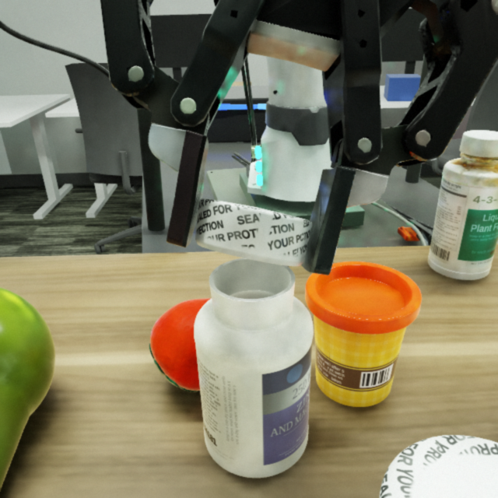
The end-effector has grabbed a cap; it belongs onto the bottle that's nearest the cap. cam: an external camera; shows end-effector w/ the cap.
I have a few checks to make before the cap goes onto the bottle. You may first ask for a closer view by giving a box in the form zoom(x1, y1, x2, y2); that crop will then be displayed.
zoom(170, 150, 360, 340)
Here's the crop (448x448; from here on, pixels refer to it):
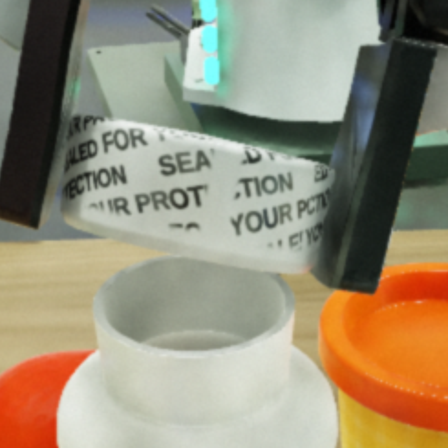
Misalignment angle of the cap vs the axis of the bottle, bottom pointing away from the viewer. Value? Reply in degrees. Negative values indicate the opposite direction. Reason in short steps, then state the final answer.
If it were straight, the cap would be seen about 62° from end-on
It's seen about 85° from end-on
Its top leans 85 - 62 = 23° away from the viewer, so its bottom points toward the viewer
Answer: -23
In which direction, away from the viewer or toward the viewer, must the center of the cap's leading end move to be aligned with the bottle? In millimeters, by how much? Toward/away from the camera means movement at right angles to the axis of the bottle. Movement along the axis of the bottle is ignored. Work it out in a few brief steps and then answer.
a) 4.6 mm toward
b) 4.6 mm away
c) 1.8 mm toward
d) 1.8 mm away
Bottom at [187, 248], bottle at [193, 299]
Gap along the axis ≈ 10.0 mm
Pushed straight on, it lands at [188, 306]
Its miss has a component of 6.0 px toward the viewer
Scale that way ≈ 3.33 px/mm
Offset = 6.0 / 3.33 = 1.8 mm
Answer: d
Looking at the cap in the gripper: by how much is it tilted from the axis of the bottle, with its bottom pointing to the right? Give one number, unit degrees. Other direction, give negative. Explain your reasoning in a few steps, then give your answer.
Bottom at [187, 248]
10 mm back along its center line: [199, 182]
If it were straight, that would be at [185, 187]
The difference has a component of 14.4 px to the right
At about 6.77 px/mm, that's 14.4 / 6.77 = 2.1 mm
Its top leans asin(2.1 / 10) = 12° that way, so its bottom points to the left
Answer: -12
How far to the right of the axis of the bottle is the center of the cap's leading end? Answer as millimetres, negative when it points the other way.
-0.8
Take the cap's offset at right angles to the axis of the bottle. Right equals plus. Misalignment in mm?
-0.8 mm
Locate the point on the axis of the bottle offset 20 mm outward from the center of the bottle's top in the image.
[190, 182]
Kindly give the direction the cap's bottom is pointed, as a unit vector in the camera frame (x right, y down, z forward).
[-0.19, 0.98, 0.07]
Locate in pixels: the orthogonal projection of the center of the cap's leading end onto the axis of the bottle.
[192, 242]
